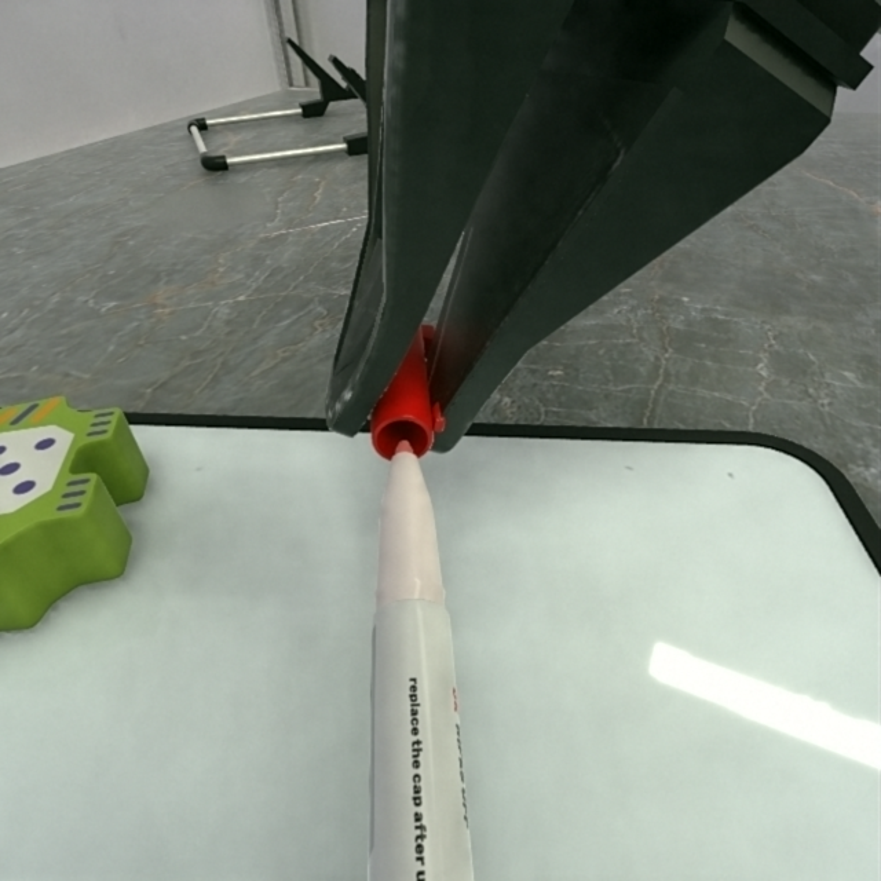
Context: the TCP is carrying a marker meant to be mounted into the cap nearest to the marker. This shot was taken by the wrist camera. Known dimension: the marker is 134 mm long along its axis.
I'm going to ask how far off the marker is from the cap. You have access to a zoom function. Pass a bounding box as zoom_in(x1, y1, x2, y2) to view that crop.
zoom_in(290, 410, 500, 620)
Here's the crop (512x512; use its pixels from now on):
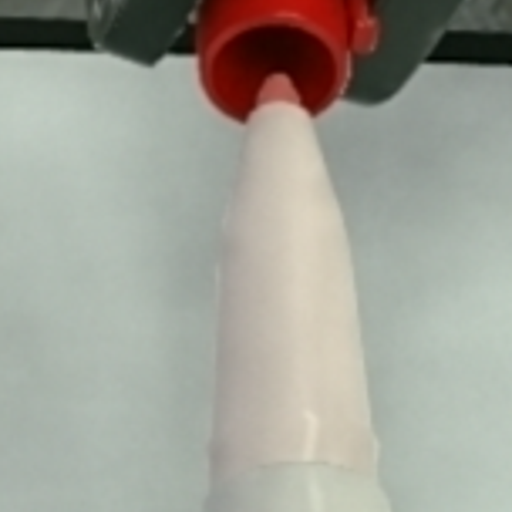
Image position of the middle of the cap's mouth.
(273, 73)
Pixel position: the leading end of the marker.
(278, 79)
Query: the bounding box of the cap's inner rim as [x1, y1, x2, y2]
[210, 24, 337, 121]
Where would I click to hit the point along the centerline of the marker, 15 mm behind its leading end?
(284, 248)
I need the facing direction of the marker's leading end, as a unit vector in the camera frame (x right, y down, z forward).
[-0.07, -0.69, 0.72]
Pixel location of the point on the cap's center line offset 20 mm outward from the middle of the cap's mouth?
(286, 292)
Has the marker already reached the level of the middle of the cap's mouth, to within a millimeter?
Yes
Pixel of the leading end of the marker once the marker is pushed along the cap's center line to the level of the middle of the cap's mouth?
(277, 75)
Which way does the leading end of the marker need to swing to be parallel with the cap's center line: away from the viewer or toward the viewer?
Away
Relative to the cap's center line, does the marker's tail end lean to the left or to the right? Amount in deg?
0.8° left
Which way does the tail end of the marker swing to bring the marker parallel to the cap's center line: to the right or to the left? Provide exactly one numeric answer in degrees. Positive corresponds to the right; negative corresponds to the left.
0.8
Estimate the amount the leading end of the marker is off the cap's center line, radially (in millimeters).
0.3
